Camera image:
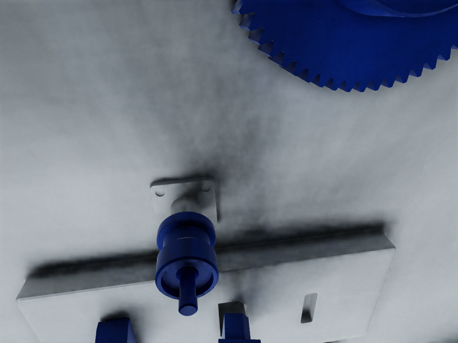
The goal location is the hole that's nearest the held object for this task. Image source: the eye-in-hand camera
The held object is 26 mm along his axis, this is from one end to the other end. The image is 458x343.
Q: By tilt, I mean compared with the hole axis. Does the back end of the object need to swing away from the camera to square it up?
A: Yes
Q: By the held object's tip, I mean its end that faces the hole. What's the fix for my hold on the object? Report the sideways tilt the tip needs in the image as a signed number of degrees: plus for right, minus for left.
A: -6°
